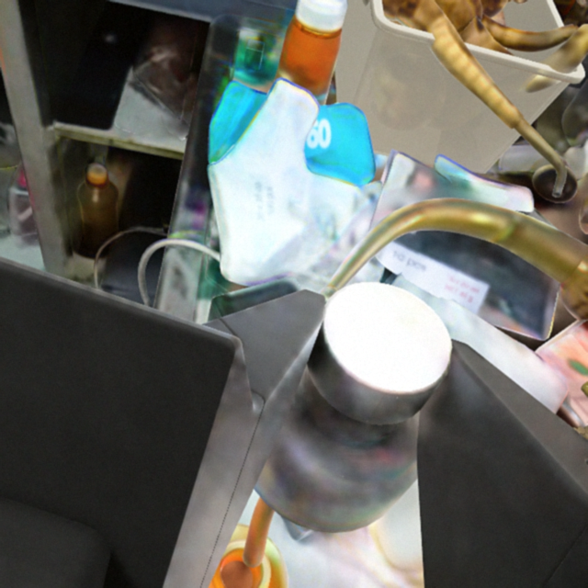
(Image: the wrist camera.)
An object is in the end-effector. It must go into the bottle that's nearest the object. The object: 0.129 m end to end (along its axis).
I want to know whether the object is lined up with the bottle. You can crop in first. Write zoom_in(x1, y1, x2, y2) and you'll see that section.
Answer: zoom_in(190, 488, 290, 588)
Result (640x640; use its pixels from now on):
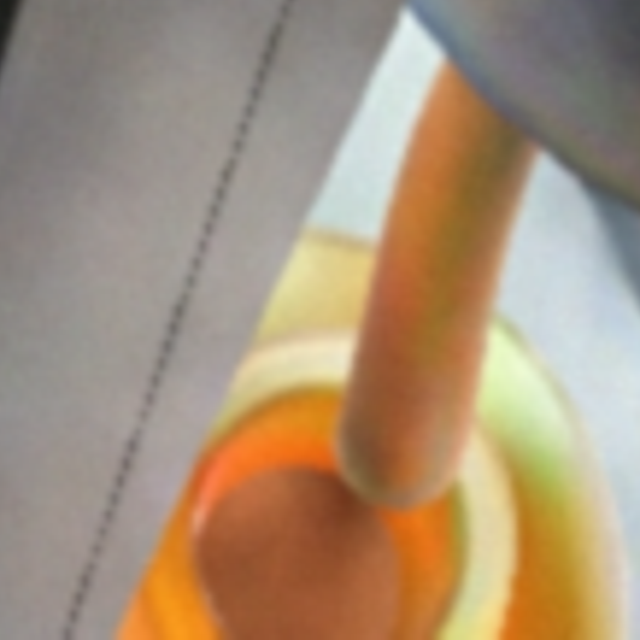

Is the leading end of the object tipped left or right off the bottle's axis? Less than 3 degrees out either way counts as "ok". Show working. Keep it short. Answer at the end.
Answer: Leading end at [396, 444]
50 mm back along its center line: [593, 89]
If it were straight, that would be at [581, 185]
The difference has a component of 11.2 px right
At about 24.0 px/mm, that's 11.2 / 24.0 = 0.5 mm
Its back end leans asin(0.5 / 50) = 1° that way, so its leading end points left
So: ok

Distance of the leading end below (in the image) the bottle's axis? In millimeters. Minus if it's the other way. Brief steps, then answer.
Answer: Leading end at [396, 444], bottle at [330, 530]
Gap along the axis ≈ 12.0 mm
Pushed straight in, it lands at [363, 491]
Its miss has a component of 40.8 px up in the image
Scale that way ≈ 20.26 px/mm
Offset = 40.8 / 20.26 = 2.0 mm
So: -2.0

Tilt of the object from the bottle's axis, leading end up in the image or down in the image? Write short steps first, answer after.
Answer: Leading end at [396, 444]
50 mm back along its center line: [593, 89]
If it were straight, that would be at [581, 185]
The difference has a component of 97.1 px up in the image
At about 25.08 px/mm, that's 97.1 / 25.08 = 3.9 mm
Its back end leans asin(3.9 / 50) = 4° that way, so its leading end points down in the image
So: Down

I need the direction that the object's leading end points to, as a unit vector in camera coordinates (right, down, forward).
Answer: [-0.22, 0.63, 0.75]

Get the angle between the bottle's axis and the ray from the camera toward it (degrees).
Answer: 13 degrees

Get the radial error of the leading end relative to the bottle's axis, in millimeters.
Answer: 2.6 mm
